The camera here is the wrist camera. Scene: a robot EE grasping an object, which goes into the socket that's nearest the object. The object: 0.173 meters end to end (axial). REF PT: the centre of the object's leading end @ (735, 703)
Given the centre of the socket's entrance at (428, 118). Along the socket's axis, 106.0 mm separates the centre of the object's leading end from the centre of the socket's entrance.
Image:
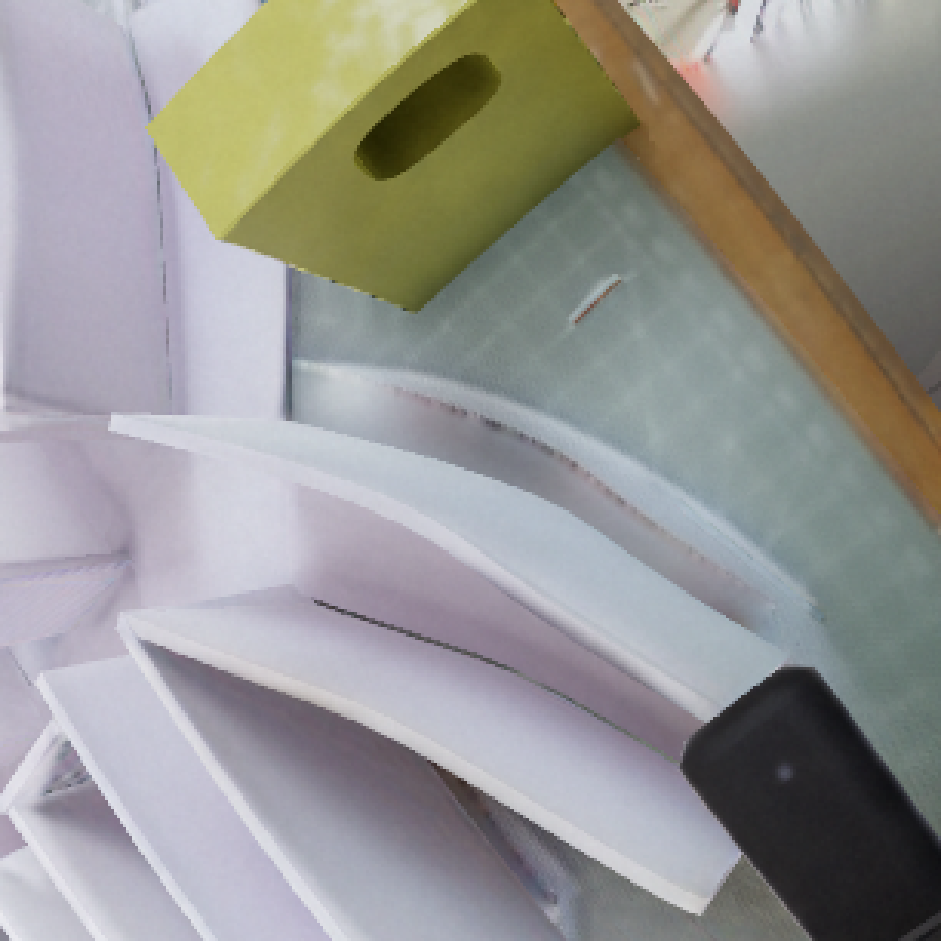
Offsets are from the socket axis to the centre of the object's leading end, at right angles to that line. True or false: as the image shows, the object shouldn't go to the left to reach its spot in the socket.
True

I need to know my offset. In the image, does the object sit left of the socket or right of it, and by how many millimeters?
Left of it, 17 mm

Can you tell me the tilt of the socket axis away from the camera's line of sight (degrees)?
55.7

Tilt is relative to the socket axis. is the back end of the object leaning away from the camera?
no

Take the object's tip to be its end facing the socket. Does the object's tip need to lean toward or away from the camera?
It needs to lean toward the camera.

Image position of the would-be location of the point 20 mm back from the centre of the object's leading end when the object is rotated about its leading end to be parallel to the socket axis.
(821, 814)

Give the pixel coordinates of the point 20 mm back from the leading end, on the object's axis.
(820, 816)

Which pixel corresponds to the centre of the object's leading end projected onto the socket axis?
(828, 632)

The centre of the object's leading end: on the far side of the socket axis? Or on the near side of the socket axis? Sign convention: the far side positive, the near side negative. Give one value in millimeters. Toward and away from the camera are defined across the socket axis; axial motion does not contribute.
-2

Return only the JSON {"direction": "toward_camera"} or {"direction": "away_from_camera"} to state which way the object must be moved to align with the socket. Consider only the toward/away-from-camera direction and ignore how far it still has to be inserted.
{"direction": "away_from_camera"}

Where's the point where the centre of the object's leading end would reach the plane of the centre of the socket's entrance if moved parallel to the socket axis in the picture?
(339, 177)
